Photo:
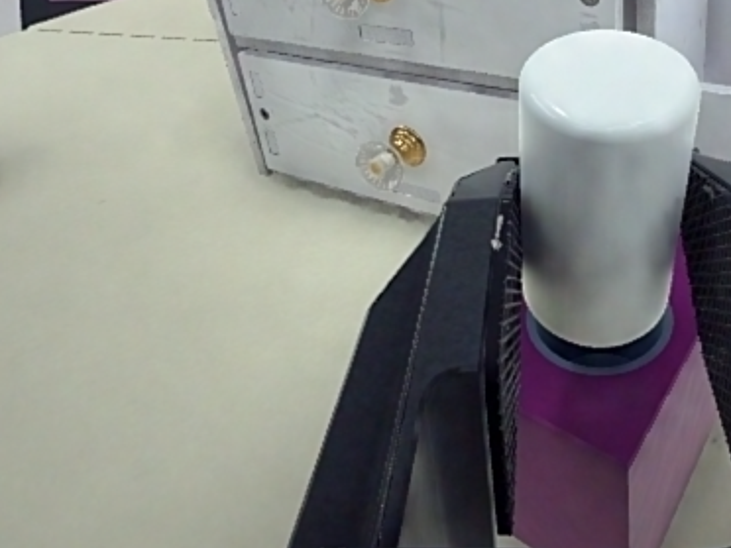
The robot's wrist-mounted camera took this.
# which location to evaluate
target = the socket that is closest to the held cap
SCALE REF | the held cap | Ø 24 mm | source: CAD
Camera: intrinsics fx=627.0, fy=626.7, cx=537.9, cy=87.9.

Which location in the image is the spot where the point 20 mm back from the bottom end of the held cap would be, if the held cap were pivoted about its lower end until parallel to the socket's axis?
(590,180)
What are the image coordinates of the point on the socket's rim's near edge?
(601,367)
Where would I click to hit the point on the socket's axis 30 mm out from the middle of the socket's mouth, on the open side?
(593,185)
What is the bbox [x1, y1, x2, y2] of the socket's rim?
[534, 269, 664, 367]
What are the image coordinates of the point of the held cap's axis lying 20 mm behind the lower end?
(600,196)
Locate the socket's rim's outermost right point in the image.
(664,313)
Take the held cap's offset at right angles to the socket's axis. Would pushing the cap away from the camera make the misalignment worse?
No
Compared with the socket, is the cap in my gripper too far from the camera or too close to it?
It's too close to the camera.
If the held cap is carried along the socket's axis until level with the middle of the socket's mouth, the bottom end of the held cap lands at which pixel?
(598,364)
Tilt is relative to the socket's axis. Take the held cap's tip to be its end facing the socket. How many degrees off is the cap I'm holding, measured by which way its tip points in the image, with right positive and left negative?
-4.0°
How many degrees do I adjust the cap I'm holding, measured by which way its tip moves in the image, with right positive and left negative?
4.0°
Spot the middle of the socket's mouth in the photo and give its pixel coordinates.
(598,314)
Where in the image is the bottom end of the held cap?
(595,281)
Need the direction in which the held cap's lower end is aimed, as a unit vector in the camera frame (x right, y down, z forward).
[0.01, 0.81, 0.59]
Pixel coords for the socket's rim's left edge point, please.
(534,314)
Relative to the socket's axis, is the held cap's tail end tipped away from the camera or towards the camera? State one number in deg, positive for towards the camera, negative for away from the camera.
+11.1
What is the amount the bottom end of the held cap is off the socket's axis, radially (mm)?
12.0
